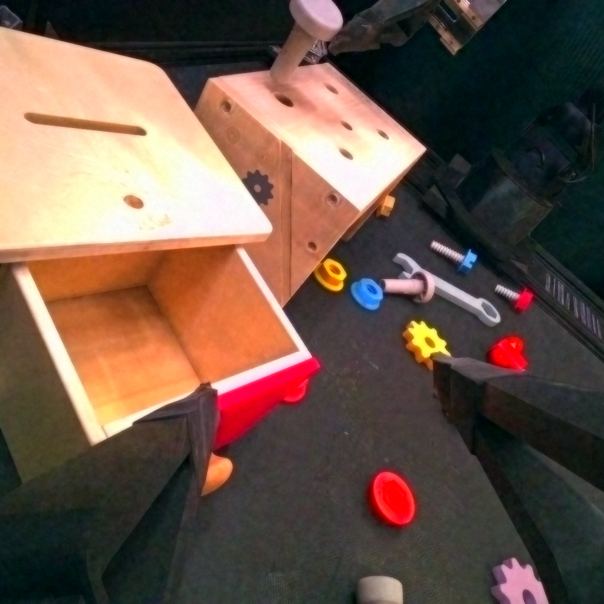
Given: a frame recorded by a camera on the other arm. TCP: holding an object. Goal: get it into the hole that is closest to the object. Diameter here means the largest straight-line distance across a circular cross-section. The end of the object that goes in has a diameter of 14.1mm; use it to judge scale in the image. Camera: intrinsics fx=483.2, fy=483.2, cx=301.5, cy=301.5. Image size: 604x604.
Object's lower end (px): (278, 76)
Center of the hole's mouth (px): (283, 99)
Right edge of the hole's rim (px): (293, 106)
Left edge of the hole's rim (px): (273, 92)
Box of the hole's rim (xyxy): [273, 91, 293, 107]
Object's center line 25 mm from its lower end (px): (296, 47)
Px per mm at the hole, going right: 1.4
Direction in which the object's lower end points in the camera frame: [-0.51, 0.41, 0.76]
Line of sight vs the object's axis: 58°
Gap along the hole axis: 11.0 mm
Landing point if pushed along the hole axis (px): (270, 90)
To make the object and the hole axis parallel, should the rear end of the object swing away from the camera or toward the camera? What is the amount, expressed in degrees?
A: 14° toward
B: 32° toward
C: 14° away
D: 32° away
C
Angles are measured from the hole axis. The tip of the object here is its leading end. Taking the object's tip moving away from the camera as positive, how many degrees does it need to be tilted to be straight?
-14°
